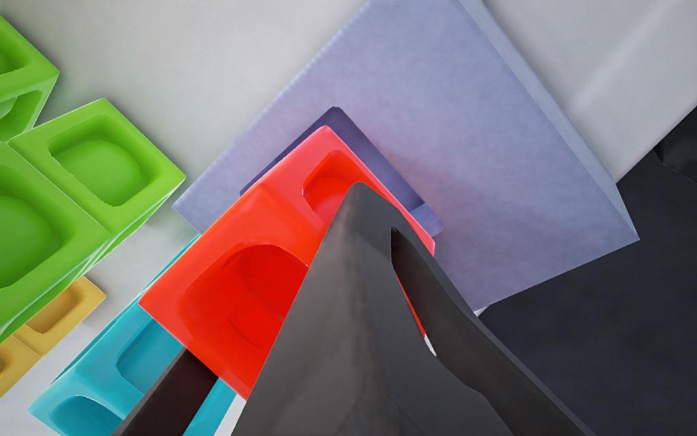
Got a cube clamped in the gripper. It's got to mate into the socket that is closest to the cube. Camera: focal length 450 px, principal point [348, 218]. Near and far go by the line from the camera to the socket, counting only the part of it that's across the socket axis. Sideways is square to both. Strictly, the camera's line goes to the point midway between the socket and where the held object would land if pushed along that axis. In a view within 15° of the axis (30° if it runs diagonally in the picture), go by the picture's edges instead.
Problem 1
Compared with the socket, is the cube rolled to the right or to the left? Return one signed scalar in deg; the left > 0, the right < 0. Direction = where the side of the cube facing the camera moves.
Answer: 2
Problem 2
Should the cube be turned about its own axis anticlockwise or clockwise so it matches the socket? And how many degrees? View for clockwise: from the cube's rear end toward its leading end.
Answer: Clockwise, 2°
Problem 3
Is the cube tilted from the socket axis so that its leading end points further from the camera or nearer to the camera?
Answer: Further
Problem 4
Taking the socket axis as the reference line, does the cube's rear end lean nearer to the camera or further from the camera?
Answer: Nearer
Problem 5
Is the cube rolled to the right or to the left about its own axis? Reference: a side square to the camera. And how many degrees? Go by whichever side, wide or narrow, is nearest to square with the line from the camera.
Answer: Right, 17°
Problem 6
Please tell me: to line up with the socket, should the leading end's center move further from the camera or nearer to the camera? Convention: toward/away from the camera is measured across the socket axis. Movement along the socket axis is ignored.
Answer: Nearer
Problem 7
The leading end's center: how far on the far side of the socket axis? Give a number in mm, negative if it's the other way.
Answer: 2.4
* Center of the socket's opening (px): [336, 209]
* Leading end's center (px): [327, 229]
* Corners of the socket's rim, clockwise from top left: [236, 193], [335, 102], [447, 227], [337, 291]
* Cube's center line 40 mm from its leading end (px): [277, 314]
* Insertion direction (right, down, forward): [0.27, -0.53, 0.80]
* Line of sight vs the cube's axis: 31°
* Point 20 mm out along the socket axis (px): [314, 249]
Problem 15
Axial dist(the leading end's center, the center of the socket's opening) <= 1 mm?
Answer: No
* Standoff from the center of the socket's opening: 7.1 mm
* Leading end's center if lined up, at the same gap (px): [329, 222]
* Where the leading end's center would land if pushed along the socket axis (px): [335, 216]
